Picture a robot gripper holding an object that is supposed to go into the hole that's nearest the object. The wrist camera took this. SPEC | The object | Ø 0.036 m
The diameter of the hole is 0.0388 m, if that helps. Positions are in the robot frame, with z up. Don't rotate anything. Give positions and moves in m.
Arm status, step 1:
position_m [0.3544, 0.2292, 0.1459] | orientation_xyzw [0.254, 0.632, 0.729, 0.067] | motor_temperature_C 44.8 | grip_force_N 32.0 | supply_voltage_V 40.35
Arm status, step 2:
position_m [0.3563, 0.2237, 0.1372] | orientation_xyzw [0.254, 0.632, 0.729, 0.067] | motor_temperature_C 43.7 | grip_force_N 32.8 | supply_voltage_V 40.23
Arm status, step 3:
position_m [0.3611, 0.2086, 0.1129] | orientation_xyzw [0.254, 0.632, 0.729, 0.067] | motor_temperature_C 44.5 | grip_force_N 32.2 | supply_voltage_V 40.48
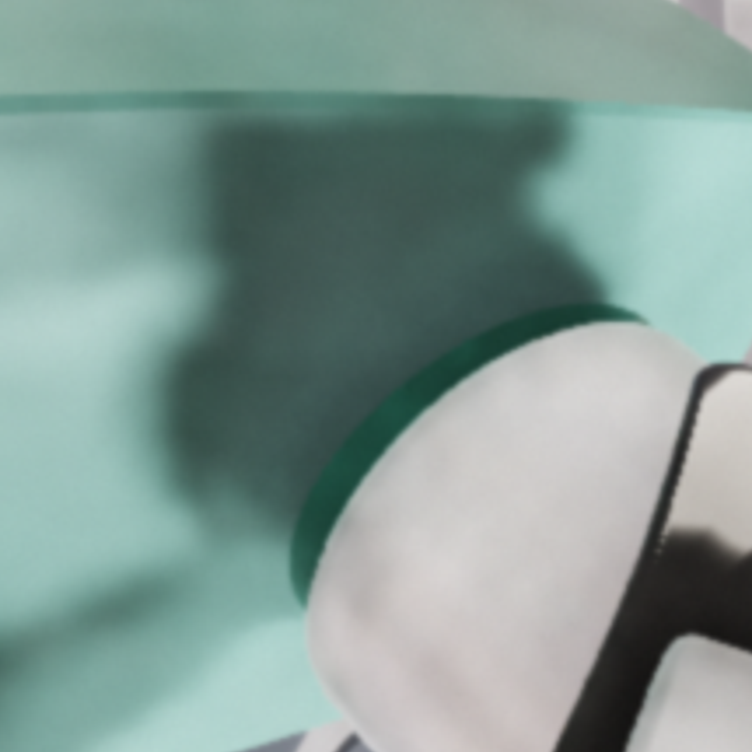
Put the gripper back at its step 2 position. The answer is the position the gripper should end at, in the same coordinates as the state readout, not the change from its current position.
[0.3563, 0.2237, 0.1372]
